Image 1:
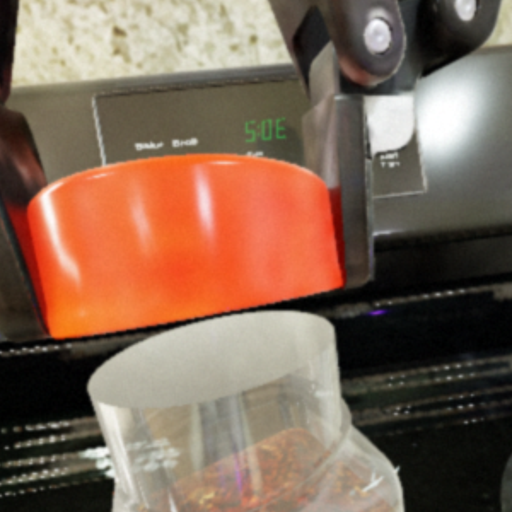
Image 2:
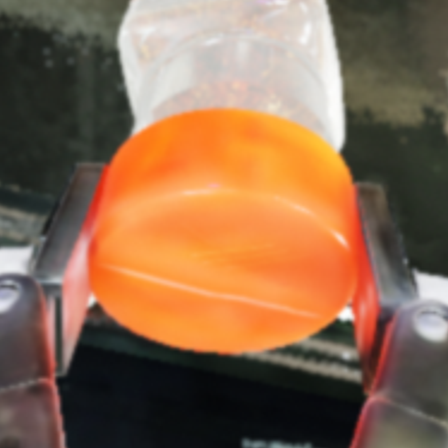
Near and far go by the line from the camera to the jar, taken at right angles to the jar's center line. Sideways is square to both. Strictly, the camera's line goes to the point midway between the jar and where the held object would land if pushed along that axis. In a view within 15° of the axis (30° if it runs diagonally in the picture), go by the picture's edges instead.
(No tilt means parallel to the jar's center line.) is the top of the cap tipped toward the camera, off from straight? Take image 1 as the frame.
no
